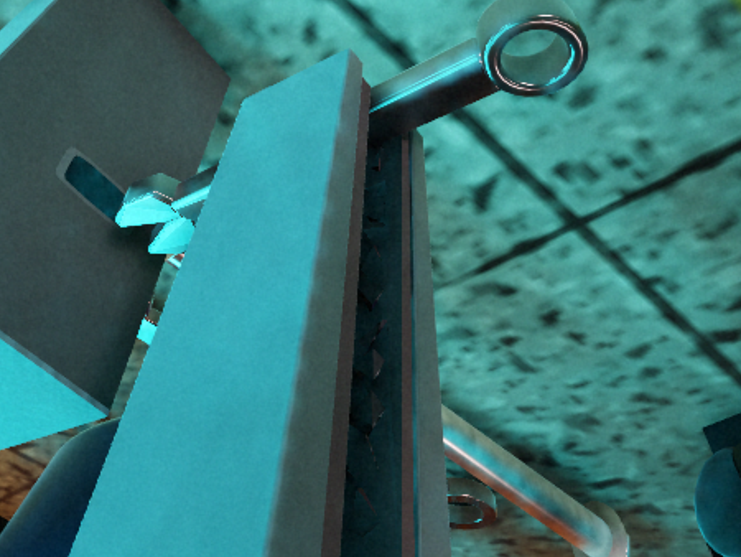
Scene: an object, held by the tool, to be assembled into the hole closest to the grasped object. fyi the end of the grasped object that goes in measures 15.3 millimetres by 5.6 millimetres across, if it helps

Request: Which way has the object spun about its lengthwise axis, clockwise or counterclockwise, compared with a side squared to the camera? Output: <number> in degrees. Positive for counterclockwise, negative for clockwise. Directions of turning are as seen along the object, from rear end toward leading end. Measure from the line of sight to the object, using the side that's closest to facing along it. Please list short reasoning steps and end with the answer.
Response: Across its leading end, its midline runs from (114, 208) to (158, 247)
Square to the camera, that would run from (125, 197) to (148, 260)
So it's rolled about 36° counterclockwise
=> 36
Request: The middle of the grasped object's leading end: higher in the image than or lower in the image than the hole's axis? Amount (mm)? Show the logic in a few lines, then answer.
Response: Leading end at (136, 228), hole at (100, 191)
Gap along the axis ≈ 9.1 mm
Pushed straight in, it lands at (102, 244)
Its miss has a component of 48.9 px down in the image
Scale that way ≈ 5.47 px/mm
Offset = 48.9 / 5.47 = 8.9 mm
=> 8.9 mm lower
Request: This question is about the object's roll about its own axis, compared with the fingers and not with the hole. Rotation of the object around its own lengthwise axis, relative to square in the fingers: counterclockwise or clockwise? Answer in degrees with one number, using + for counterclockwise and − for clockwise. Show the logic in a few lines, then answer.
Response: Across its leading end, its midline runs from (114, 208) to (158, 247)
Square in the fingers, that would run from (113, 209) to (158, 246)
So it's rolled about 1° clockwise
=> -1
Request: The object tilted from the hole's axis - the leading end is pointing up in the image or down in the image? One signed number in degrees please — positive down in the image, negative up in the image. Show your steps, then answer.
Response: Leading end at (136, 228)
50 mm back along its center line: (376, 114)
If it were straight, that would be at (376, 115)
The difference has a component of 0.3 px up in the image
At about 7.08 px/mm, that's 0.3 / 7.08 = 0.0 mm
Its rear end leans asin(0.0 / 50) = 0° that way
=> 0
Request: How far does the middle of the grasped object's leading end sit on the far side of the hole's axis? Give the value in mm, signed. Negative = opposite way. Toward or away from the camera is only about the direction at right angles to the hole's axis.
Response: -4.3
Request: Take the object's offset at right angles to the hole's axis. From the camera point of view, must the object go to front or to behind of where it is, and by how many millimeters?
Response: To behind, 4.3 mm
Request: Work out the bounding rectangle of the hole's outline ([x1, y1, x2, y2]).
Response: [65, 157, 132, 226]
